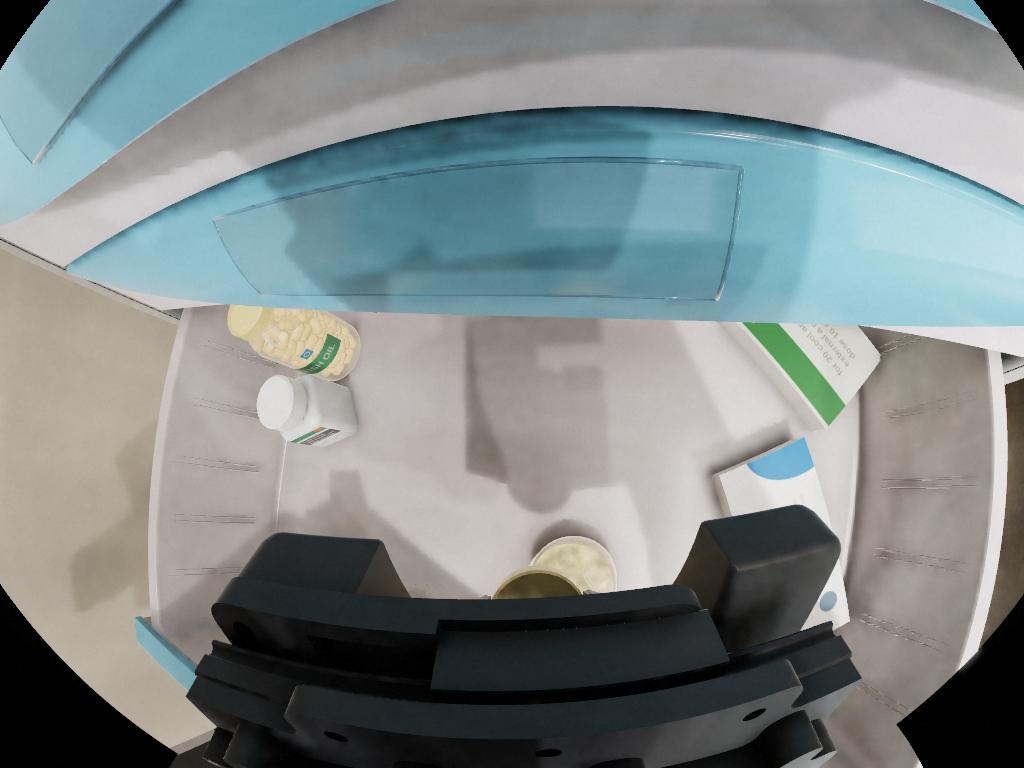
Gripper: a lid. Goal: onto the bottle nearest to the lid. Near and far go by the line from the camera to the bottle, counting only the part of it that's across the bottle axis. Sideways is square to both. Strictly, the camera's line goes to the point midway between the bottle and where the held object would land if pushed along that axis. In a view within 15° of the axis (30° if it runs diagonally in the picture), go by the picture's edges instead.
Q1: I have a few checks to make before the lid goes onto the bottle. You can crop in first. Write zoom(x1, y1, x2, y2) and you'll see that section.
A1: zoom(460, 510, 620, 670)
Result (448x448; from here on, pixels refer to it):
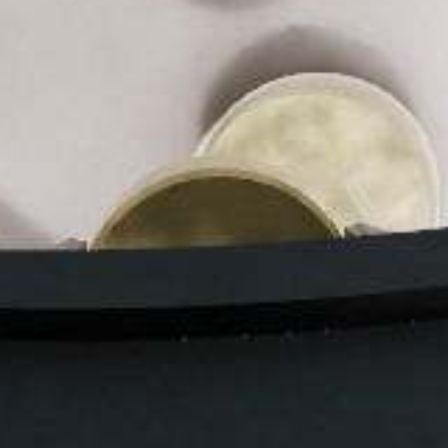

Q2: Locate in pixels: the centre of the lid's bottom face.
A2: (216, 276)

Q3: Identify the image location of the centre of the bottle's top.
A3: (291, 252)

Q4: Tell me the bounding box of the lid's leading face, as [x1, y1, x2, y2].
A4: [86, 155, 345, 391]

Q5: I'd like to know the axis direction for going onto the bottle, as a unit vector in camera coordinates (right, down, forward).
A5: [0.24, 0.21, 0.95]

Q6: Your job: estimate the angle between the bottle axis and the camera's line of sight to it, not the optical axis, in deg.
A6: 19

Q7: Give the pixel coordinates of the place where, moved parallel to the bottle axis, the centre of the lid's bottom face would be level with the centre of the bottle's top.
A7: (244, 230)

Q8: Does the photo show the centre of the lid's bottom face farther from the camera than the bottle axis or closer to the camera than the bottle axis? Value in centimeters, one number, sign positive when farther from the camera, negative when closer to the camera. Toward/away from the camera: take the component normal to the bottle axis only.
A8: -0.02

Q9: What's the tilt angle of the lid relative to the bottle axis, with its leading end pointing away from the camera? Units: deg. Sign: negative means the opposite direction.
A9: 6

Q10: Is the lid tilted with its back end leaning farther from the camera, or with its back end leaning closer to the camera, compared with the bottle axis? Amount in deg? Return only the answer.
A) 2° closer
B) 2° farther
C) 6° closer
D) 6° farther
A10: C

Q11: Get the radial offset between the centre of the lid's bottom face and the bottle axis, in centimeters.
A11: 0.86
